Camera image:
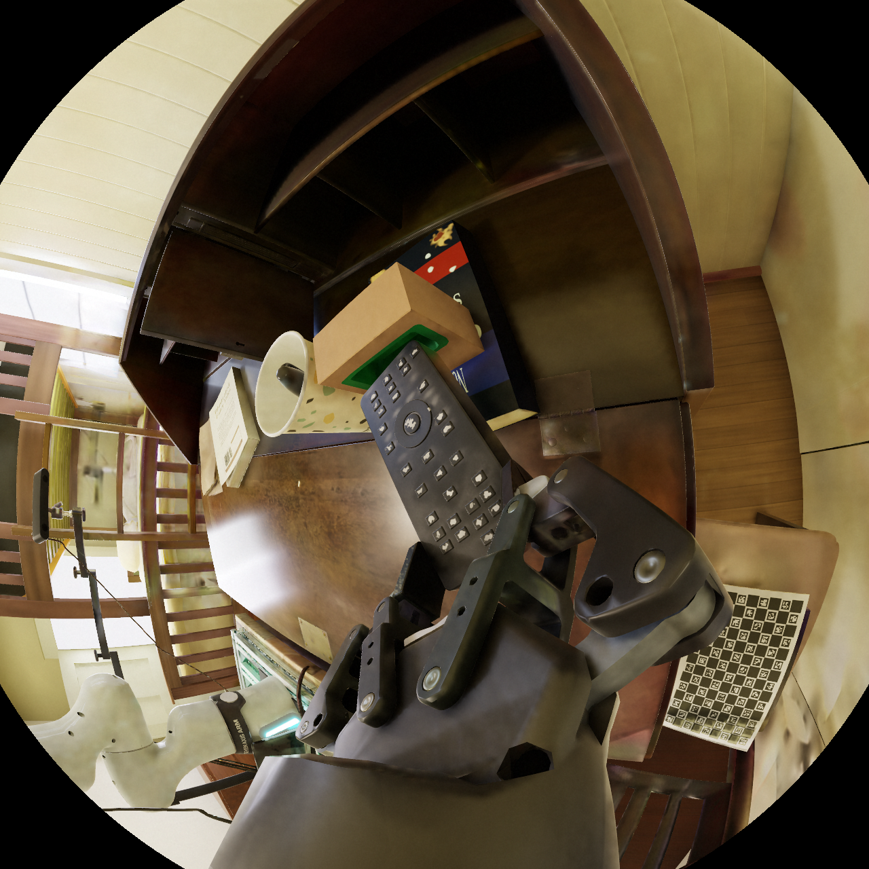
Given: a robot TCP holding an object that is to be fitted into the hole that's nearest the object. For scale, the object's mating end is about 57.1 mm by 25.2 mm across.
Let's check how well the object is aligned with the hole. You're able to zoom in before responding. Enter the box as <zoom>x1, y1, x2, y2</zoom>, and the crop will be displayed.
<zoom>280, 330, 610, 660</zoom>
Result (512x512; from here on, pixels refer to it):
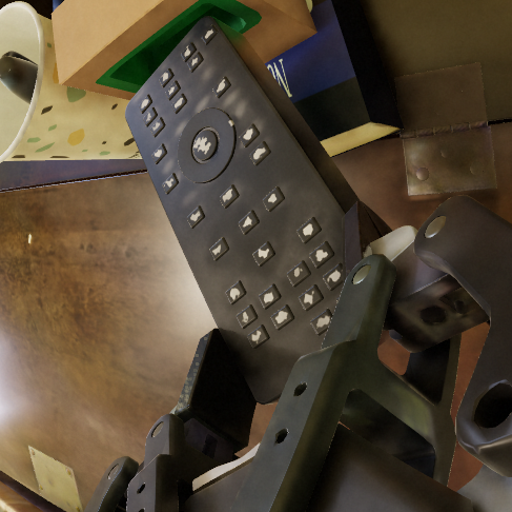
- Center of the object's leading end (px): (181,70)
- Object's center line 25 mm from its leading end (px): (203,110)
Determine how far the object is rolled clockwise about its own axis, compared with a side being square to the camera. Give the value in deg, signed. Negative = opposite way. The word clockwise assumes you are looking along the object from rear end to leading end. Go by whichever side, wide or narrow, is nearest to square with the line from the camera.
-26
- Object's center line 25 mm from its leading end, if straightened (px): (194,124)
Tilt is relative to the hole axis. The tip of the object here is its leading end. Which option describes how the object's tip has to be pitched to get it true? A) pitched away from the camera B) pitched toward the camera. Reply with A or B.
B
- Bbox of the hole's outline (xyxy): [106, 1, 250, 88]
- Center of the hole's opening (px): (176,49)
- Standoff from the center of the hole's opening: 10 mm
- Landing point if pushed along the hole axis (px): (176,49)
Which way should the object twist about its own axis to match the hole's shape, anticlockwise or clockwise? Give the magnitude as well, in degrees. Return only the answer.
2 degrees anticlockwise
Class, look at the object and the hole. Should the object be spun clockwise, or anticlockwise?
anticlockwise
